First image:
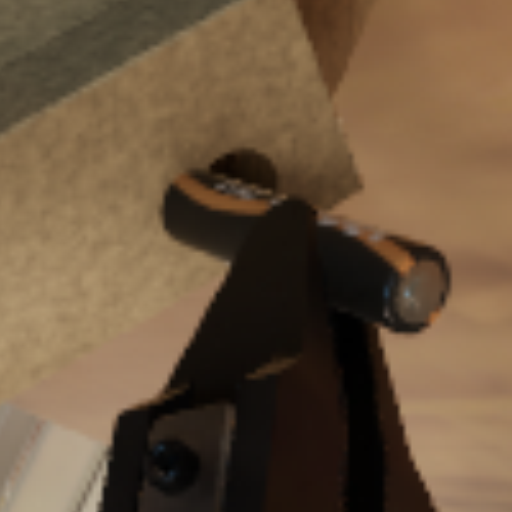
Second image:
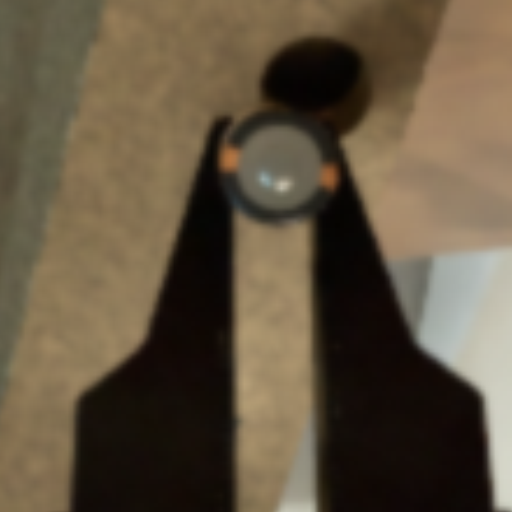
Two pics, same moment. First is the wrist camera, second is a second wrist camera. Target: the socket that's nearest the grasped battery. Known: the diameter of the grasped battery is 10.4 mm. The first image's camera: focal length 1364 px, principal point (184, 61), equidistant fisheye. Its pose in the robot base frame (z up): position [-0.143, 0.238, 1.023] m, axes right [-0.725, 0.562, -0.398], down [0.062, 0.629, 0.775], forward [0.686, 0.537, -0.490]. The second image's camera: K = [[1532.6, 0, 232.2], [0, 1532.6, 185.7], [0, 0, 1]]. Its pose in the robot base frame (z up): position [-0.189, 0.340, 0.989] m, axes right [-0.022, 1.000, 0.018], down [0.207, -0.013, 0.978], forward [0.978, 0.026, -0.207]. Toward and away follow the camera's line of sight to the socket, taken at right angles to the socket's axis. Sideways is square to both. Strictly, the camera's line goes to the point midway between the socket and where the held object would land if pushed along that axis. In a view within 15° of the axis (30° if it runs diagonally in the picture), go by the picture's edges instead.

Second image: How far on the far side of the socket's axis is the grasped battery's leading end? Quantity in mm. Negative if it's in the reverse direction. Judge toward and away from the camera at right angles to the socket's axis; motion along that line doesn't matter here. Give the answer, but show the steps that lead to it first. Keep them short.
The second image: leading end at (263, 148), socket at (315, 91)
The first image: leading end at (189, 205), socket at (236, 192)
Let g be the gap along the axis, d the offset away from the second image's camera, and s the offset to the right in the second image
s ≈ -7.1 mm
In the second image it looks 4.8 mm out along the axis: 0.31 g + 0.95 d + 0.06 s = 4.8
In the first image it looks -3.0 mm out along the axis: 0.62 g + 0.16 d + 0.77 s = -3.0
Solving: g = 2.8 mm, d = 4.6 mm
=> 4.6
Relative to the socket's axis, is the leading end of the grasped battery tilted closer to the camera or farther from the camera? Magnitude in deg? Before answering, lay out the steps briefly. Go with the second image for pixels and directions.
If it were straight, the grasped battery would be seen about 20° from end-on
It's seen about 3° from end-on
Its rear end leans 20 - 3 = 17° closer to the camera, so its leading end points farther from the camera
=> Farther, 17°
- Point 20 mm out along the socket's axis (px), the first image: (302, 263)
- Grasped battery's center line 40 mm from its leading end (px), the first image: (398, 284)
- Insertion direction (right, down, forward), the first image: [-0.39, -0.37, 0.84]
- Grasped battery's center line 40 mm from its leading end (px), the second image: (278, 165)
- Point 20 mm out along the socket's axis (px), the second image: (331, 150)
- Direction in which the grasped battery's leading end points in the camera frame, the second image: [-0.01, -0.06, 1.00]
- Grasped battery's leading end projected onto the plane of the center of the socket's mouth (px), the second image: (262, 139)
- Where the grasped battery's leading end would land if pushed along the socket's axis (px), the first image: (180, 195)
